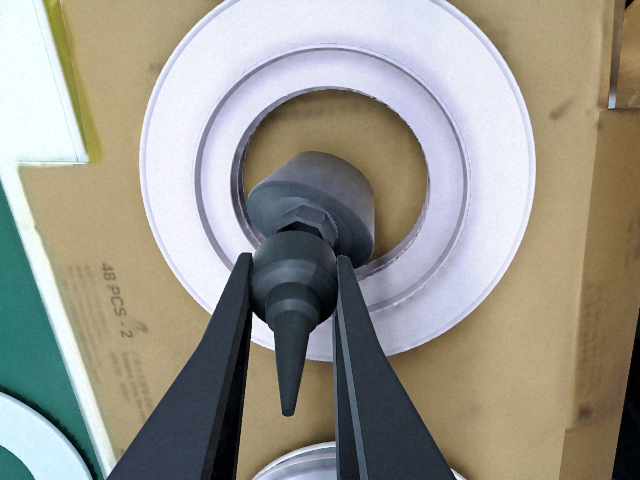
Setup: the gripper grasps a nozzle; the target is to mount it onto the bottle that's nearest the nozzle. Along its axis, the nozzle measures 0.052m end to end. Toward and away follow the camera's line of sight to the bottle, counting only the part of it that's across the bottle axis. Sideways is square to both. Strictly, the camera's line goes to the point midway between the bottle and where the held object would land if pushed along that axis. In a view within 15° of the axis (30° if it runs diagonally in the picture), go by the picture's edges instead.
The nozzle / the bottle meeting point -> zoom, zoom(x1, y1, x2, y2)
zoom(110, 150, 410, 450)
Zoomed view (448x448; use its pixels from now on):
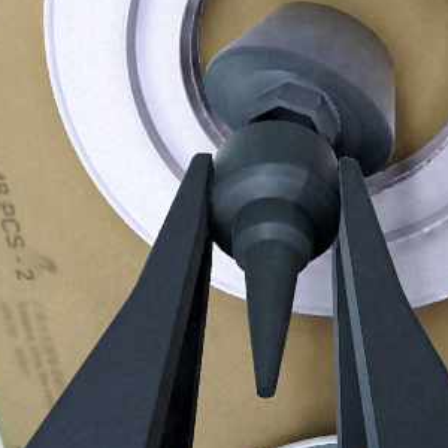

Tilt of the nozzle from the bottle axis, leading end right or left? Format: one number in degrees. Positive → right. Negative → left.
-13

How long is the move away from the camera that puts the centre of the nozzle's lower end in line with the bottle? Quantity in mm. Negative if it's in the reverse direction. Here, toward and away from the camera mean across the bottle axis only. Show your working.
Leading end at x=275, y=173, bottle at x=282, y=146
Gap along the axis ≈ 4.2 mm
Pushed straight on, it lands at x=279, y=165
Its miss has a component of 18.6 px away from the camera
Scale that way ≈ 4.34 px/mm
Offset = 18.6 / 4.34 = 4.3 mm
Final answer: -4.3

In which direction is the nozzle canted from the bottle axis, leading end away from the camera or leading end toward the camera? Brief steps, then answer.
Leading end at x=275, y=173
50 mm back along its center line: x=266, y=380
If it were straight, that would be at x=210, y=315
The difference has a component of 44.2 px away from the camera
At about 5.91 px/mm, that's 44.2 / 5.91 = 7.5 mm
Its rear end leans asin(7.5 / 50) = 9° that way, so its leading end points toward the camera
Final answer: Toward

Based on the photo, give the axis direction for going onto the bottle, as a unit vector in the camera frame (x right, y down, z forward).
[0.12, -0.33, 0.94]

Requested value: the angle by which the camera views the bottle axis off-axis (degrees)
23°

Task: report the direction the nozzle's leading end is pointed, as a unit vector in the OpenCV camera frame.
[-0.02, -0.54, 0.84]
